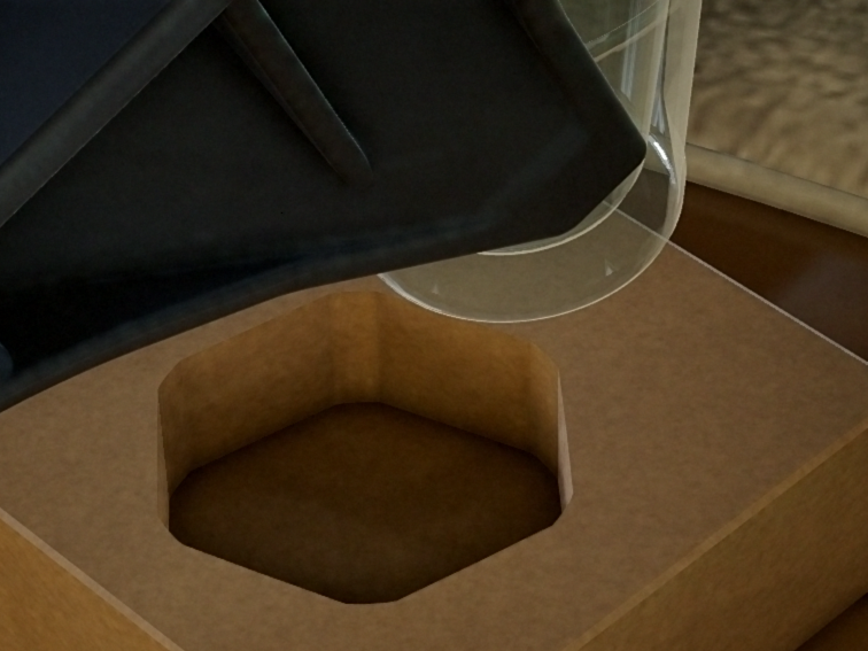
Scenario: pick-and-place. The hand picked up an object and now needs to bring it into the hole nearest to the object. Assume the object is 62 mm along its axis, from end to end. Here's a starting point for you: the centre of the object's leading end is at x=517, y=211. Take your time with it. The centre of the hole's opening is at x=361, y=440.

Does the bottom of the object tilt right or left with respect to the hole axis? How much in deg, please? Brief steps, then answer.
Bottom at x=517, y=211
10 mm back along its center line: x=508, y=144
If it were straight, that would be at x=517, y=139
The difference has a component of 8.6 px left
At about 9.4 px/mm, that's 8.6 / 9.4 = 0.9 mm
Its upper end leans asin(0.9 / 10) = 5° that way, so its bottom points right
=> Right, 5 degrees

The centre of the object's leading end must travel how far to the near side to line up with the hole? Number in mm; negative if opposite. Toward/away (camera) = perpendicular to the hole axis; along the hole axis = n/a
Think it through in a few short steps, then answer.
Bottom at x=517, y=211, hole at x=361, y=440
Gap along the axis ≈ 2.3 mm
Pushed straight in, it lands at x=517, y=227
Its miss has a component of 208.8 px to the far side
Scale that way ≈ 6.39 px/mm
Offset = 208.8 / 6.39 = 32.7 mm
=> 32.7

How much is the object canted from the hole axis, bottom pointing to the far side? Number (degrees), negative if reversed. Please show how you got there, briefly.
If it were straight, the object would be seen about 49° from end-on
It's seen about 46° from end-on
Its upper end leans 49 - 46 = 3° to the near side, so its bottom points to the far side
=> 3
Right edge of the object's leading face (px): x=682, y=195
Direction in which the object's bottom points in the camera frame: [0.14, 0.67, 0.73]
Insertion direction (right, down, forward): [0.05, 0.72, 0.70]
